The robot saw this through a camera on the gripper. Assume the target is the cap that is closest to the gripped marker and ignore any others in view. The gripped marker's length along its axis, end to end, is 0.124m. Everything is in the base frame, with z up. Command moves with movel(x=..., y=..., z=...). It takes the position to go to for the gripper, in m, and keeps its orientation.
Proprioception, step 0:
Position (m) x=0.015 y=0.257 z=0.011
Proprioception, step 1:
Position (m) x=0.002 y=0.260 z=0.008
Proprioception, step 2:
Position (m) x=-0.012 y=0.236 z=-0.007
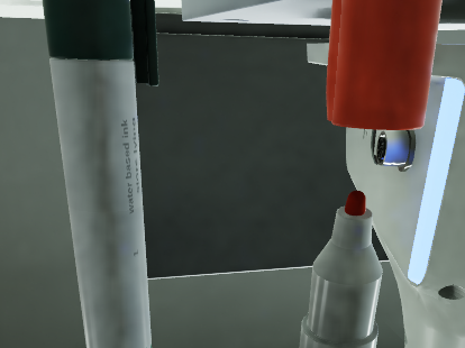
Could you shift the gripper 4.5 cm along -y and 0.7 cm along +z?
movel(x=-0.012, y=0.191, z=0.000)

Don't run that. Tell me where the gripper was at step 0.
x=0.015 y=0.257 z=0.011
